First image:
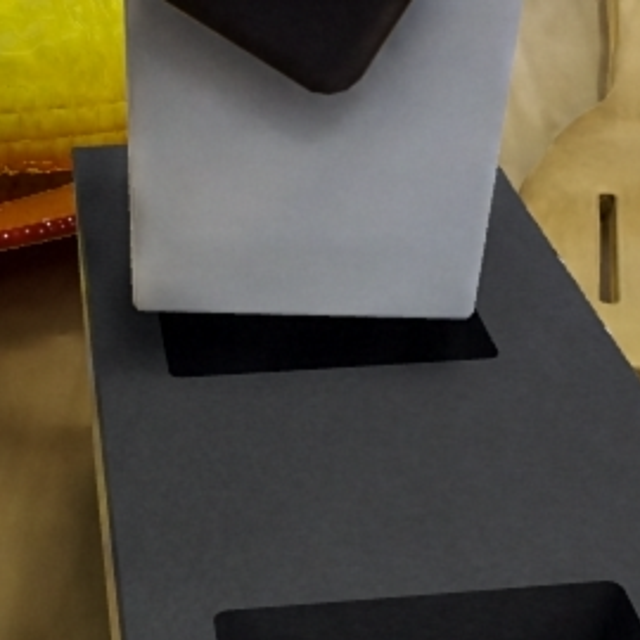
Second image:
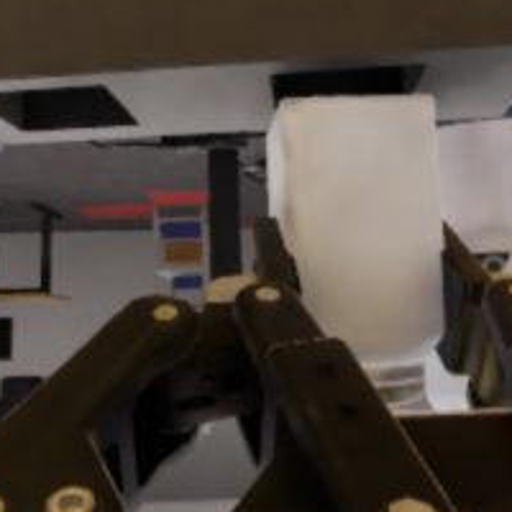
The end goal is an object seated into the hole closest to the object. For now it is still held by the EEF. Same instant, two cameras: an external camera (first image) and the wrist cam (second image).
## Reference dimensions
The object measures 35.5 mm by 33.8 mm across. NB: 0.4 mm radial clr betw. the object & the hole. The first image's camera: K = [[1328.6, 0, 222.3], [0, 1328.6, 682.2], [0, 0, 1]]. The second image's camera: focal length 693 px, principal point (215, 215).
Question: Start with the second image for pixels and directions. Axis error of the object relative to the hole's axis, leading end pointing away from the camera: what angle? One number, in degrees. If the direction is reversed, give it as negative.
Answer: -1
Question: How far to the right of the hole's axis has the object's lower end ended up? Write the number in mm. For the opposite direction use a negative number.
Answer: -1
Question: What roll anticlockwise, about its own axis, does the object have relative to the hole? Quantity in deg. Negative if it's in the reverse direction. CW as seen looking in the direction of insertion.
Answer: -8
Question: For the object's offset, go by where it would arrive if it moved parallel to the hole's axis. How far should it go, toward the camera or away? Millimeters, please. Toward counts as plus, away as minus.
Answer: -2 mm
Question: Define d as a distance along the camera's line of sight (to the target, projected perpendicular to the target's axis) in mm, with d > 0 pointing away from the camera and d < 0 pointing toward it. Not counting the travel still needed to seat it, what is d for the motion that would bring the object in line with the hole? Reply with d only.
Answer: 2
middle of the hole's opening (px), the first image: (310, 291)
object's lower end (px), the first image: (299, 244)
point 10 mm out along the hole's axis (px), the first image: (314, 208)
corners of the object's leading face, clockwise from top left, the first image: (151, 179), (441, 186), (474, 322), (132, 314)
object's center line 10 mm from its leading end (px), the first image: (304, 156)
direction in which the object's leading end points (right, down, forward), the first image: [-0.02, 0.72, 0.69]
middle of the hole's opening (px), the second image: (342, 93)
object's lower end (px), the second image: (341, 116)
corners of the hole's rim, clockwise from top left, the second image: (268, 74), (427, 63), (404, 109), (275, 117)
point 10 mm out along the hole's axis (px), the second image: (344, 133)
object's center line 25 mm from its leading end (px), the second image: (347, 218)
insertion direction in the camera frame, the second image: [-0.02, -0.99, 0.13]
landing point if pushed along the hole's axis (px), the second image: (340, 91)
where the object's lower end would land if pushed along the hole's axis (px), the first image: (297, 294)
